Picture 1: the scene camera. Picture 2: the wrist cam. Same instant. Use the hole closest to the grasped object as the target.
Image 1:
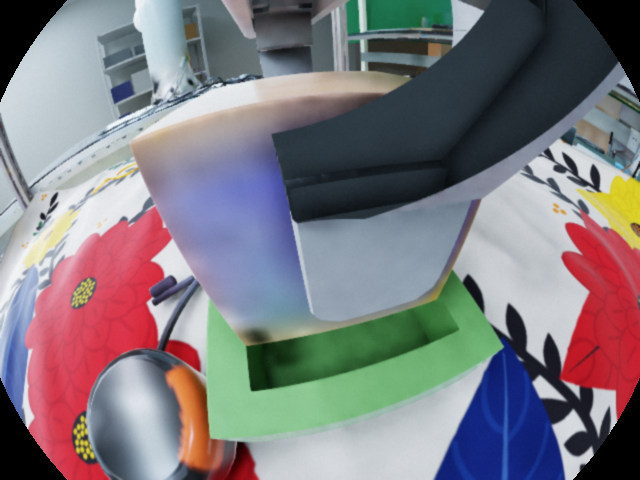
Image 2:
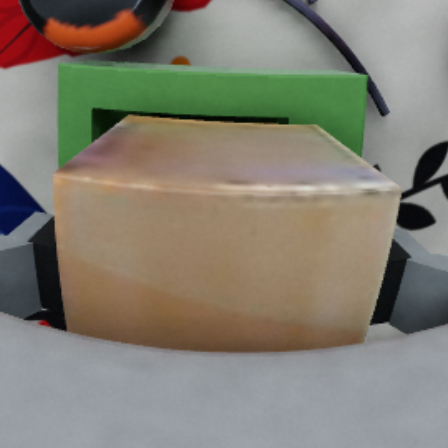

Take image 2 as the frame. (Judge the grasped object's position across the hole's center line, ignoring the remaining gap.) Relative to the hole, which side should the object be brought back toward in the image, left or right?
Left
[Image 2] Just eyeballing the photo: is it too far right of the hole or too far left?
It's too far right.
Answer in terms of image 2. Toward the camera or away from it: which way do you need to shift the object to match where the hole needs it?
Away
